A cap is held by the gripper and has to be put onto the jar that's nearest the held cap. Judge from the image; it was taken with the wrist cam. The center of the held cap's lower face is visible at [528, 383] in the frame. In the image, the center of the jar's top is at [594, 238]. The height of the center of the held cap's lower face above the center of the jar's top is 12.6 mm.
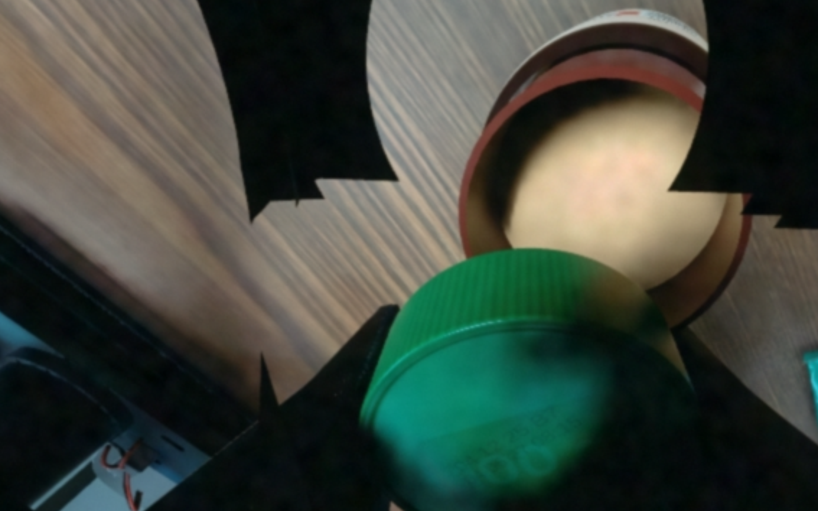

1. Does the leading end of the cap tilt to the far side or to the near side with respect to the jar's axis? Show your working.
Leading end at [528, 383]
20 mm back along its center line: [529, 446]
If it were straight, that would be at [508, 446]
The difference has a component of 4.6 px to the near side
At about 3.01 px/mm, that's 4.6 / 3.01 = 1.5 mm
Its rear end leans asin(1.5 / 20) = 4° that way, so its leading end points to the far side
Final answer: Far side

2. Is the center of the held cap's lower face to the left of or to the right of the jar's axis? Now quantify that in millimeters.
4.8 mm left

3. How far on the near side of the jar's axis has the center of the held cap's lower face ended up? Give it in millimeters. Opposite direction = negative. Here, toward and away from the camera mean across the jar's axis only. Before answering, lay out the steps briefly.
Leading end at [528, 383], jar at [594, 238]
Gap along the axis ≈ 12.6 mm
Pushed straight on, it lands at [539, 350]
Its miss has a component of 121.4 px to the far side
Scale that way ≈ 3.68 px/mm
Offset = 121.4 / 3.68 = 33.0 mm
Final answer: -33.0

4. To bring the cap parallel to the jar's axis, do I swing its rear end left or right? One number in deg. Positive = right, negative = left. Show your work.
Leading end at [528, 383]
20 mm back along its center line: [529, 446]
If it were straight, that would be at [508, 446]
The difference has a component of 20.3 px right
At about 4.86 px/mm, that's 20.3 / 4.86 = 4.2 mm
Its rear end leans asin(4.2 / 20) = 12° that way, so its leading end points left
Final answer: -12

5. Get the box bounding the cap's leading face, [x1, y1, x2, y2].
[385, 247, 674, 472]

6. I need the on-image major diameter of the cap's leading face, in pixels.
289

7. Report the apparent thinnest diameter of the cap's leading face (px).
224

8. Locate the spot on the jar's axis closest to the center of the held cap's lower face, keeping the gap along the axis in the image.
[586, 267]
